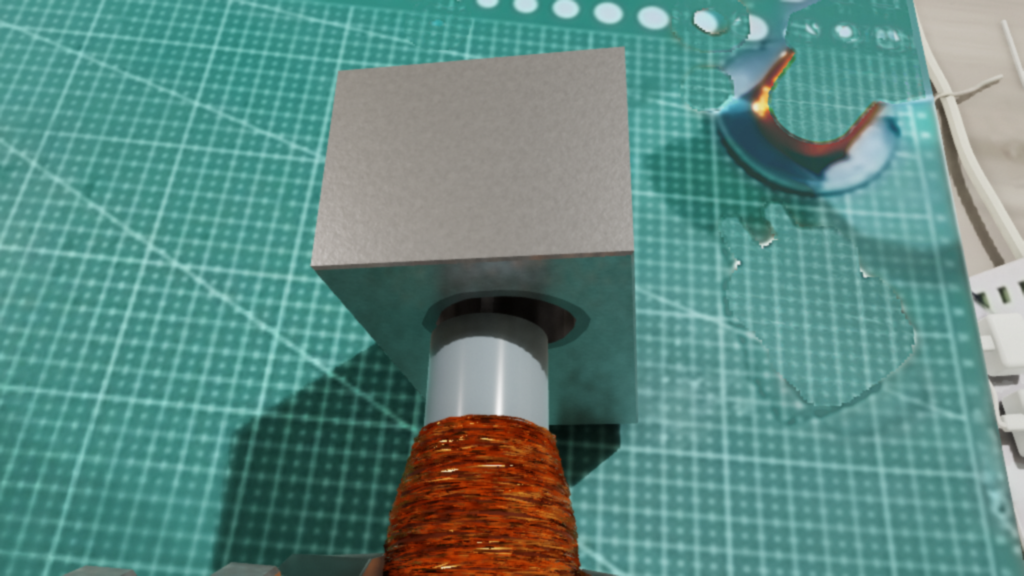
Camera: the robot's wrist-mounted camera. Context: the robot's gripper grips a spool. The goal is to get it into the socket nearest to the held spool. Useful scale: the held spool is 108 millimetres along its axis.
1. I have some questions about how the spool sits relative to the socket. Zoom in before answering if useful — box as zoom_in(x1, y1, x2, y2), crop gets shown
zoom_in(360, 136, 800, 576)
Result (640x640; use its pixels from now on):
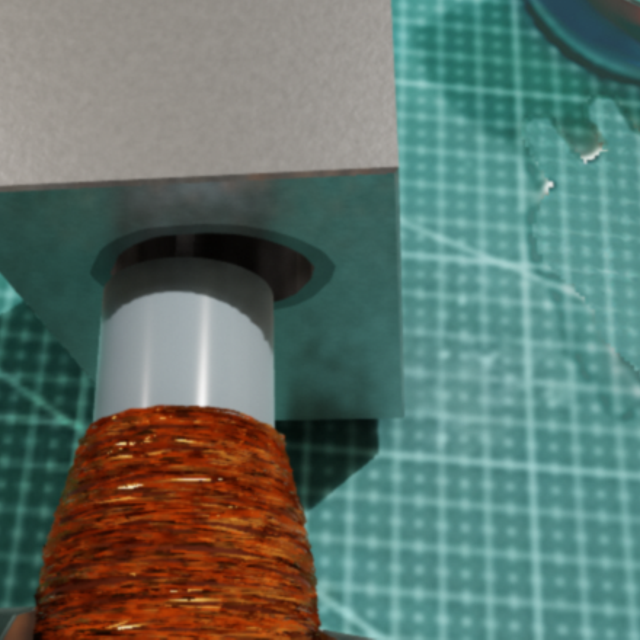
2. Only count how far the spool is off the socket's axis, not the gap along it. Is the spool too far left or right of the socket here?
left
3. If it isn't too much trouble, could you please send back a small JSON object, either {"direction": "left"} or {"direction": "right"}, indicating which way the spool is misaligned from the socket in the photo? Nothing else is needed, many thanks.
{"direction": "left"}
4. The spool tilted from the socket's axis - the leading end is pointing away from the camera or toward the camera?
Away
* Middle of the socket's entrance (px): [212, 273]
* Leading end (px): [188, 298]
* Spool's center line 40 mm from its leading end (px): [177, 577]
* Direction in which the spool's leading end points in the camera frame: [0.02, -0.86, 0.51]
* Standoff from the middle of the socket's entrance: 4.1 mm
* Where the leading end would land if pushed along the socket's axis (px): [189, 271]
